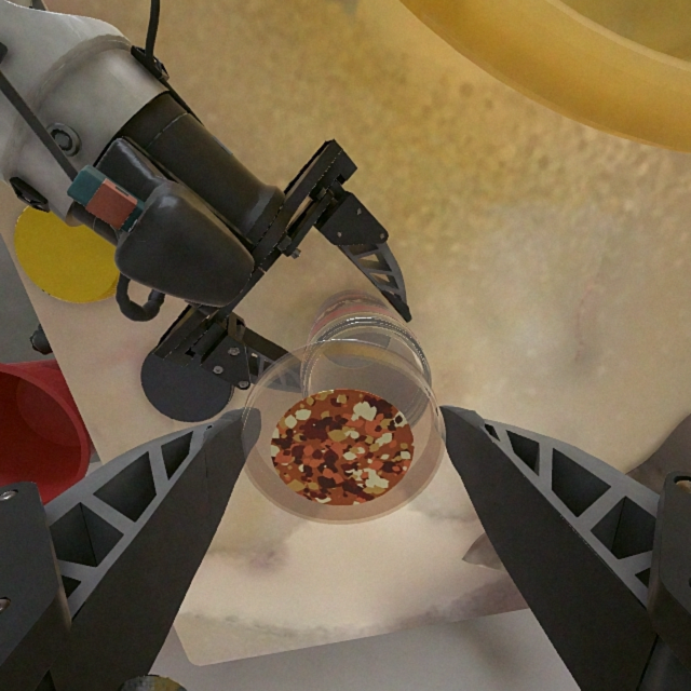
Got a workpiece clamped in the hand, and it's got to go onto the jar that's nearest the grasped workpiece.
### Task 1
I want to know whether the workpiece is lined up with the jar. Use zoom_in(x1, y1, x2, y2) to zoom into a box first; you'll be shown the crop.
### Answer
zoom_in(140, 250, 490, 600)
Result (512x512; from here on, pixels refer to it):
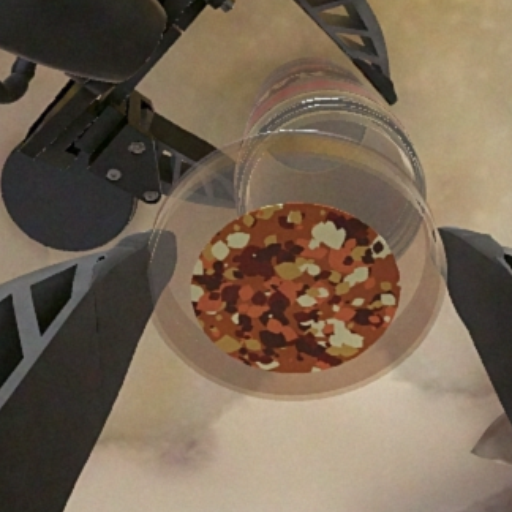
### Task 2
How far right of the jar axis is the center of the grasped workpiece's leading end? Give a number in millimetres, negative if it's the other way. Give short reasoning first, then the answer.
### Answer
Leading end at (295,259), jar at (332,205)
Gap along the axis ≈ 38.1 mm
Pushed straight on, it lands at (292,197)
Its miss has a component of 39.0 px left
Scale that way ≈ 3.27 px/mm
Offset = 39.0 / 3.27 = 11.9 mm
So: -11.9
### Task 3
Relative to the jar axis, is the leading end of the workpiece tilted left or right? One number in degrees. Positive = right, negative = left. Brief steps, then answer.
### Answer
Leading end at (295,259)
10 mm back along its center line: (296,288)
If it were straight, that would be at (296,283)
The difference has a component of 1.0 px left
At about 4.68 px/mm, that's 1.0 / 4.68 = 0.2 mm
Its back end leans asin(0.2 / 10) = 1° that way, so its leading end points right
So: +1
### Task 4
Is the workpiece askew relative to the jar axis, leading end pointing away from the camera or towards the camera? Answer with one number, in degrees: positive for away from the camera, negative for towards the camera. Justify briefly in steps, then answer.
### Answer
If it were straight, the workpiece would be seen about 29° from end-on
It's seen about 36° from end-on
Its back end leans 36 - 29 = 7° away from the camera, so its leading end points towards the camera
So: -7
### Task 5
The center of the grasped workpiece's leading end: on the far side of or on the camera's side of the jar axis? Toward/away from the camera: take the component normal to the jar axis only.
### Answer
Camera's side
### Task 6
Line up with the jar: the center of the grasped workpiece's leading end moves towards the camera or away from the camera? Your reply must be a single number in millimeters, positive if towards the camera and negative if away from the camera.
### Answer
-4.5
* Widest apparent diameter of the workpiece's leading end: 285 px
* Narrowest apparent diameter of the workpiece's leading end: 238 px
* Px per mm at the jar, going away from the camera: 3.0
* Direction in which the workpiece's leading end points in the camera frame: [-0.03, -0.38, 0.92]
